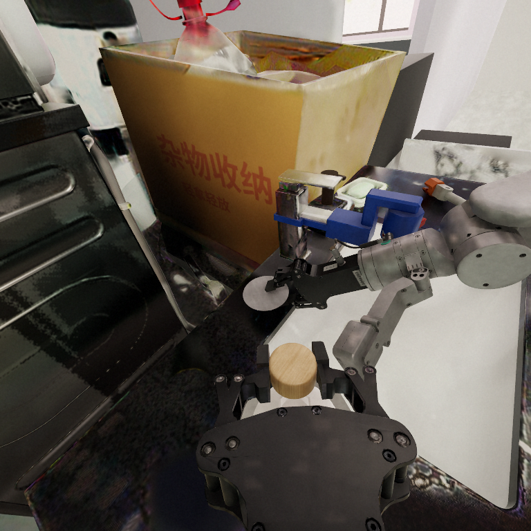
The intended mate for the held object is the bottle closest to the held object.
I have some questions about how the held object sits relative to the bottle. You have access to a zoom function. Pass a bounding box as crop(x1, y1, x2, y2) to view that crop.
crop(220, 340, 350, 470)
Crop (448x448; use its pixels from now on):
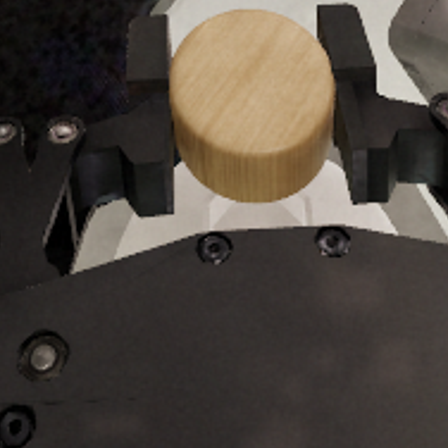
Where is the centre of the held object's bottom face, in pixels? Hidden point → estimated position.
[252, 125]
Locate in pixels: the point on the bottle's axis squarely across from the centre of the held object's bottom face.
[254, 163]
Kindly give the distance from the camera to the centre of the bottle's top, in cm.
20.8 cm
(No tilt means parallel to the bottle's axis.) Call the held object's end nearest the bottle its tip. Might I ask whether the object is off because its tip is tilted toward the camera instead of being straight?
Yes
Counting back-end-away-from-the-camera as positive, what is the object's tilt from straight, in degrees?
6 degrees
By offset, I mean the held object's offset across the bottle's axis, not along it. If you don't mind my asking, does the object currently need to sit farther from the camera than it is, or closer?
closer
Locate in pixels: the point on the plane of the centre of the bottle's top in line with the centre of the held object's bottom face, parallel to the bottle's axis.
[255, 187]
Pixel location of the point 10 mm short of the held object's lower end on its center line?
[251, 95]
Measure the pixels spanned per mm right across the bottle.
4.8
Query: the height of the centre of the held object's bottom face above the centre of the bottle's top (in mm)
30
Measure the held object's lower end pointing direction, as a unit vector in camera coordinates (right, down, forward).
[0.08, 0.80, 0.59]
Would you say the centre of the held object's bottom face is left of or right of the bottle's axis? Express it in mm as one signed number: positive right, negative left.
0
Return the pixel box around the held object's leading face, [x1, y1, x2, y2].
[174, 56, 331, 204]
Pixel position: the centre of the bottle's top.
[258, 223]
